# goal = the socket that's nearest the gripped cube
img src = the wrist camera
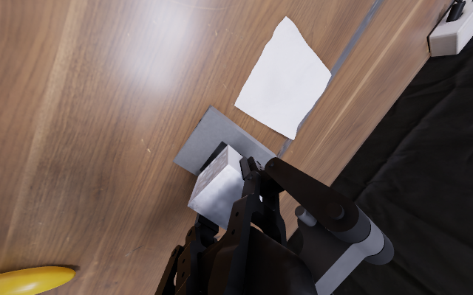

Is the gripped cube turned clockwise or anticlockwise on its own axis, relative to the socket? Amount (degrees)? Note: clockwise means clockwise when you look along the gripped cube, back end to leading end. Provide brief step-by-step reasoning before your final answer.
Across its leading end, its midline runs from (212, 160) to (244, 185)
Matched to the socket, that would run from (211, 161) to (245, 183)
So it's rolled about 5° clockwise
So: clockwise, 5°

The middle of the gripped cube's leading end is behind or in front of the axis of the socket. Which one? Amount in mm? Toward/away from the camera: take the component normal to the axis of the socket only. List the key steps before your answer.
Leading end at (229, 173), socket at (225, 166)
Gap along the axis ≈ 30.9 mm
Pushed straight in, it lands at (229, 162)
Its miss has a component of 4.3 px toward the viewer
Scale that way ≈ 0.63 px/mm
Offset = 4.3 / 0.63 = 6.8 mm
So: in front, 6.8 mm

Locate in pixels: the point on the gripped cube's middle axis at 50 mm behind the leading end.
(229, 201)

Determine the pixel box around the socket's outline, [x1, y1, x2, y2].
[199, 140, 252, 188]

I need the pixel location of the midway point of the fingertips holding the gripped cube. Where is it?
(229, 184)

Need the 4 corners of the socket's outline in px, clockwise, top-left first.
(221, 140), (252, 162), (228, 188), (199, 170)

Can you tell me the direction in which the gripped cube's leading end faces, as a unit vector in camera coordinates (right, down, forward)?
[-0.06, -0.33, 0.94]

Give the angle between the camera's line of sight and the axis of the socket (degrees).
28°

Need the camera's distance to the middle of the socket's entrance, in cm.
20.5 cm

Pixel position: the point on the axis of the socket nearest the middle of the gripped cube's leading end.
(224, 178)
